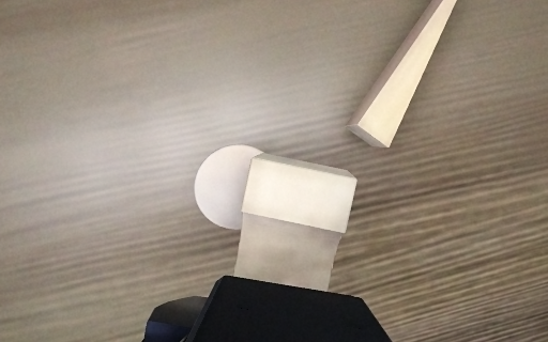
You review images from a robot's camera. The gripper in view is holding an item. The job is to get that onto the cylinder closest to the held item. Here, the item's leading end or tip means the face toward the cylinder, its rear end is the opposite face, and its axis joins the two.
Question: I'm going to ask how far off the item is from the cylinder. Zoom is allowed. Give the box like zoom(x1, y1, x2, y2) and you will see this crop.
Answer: zoom(80, 10, 390, 320)
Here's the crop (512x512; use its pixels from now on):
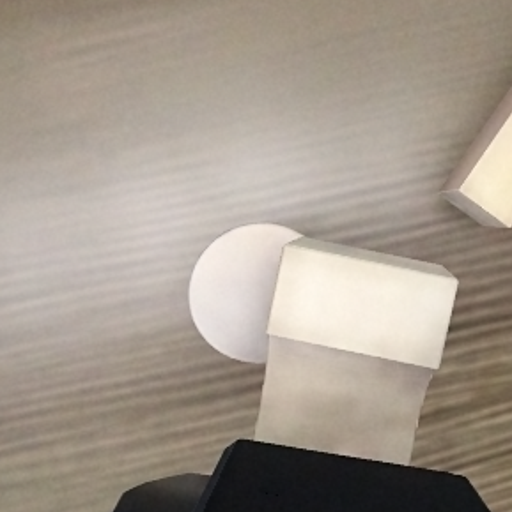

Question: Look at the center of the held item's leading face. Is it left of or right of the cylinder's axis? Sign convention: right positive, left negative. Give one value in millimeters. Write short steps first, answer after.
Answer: Leading end at x=340, y=400, cylinder at x=261, y=293
Gap along the axis ≈ 5.6 mm
Pushed straight on, it lands at x=337, y=394
Its miss has a component of 76.5 px right
Scale that way ≈ 4.84 px/mm
Offset = 76.5 / 4.84 = 15.8 mm
Answer: 15.8

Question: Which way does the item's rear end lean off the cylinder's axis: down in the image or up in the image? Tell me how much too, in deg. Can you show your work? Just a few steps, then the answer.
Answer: Leading end at x=340, y=400
20 mm back along its center line: x=335, y=428
If it were straight, that would be at x=350, y=428
The difference has a component of 0.5 px down in the image
At about 5.61 px/mm, that's 0.5 / 5.61 = 0.1 mm
Its rear end leans asin(0.1 / 20) = 0° that way
Answer: 0°

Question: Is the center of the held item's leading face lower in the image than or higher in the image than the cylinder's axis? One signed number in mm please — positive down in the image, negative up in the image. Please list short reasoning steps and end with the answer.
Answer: Leading end at x=340, y=400, cylinder at x=261, y=293
Gap along the axis ≈ 5.6 mm
Pushed straight on, it lands at x=337, y=394
Its miss has a component of 100.8 px down in the image
Scale that way ≈ 4.78 px/mm
Offset = 100.8 / 4.78 = 21.1 mm
Answer: 21.1

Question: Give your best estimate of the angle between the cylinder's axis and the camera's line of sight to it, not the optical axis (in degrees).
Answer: 6

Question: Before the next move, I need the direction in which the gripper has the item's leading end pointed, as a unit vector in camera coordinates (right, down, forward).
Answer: [0.07, -0.07, 1.00]

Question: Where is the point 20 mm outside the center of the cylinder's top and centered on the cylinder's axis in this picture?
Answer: x=259, y=305

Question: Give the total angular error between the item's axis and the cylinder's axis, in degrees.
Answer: 7
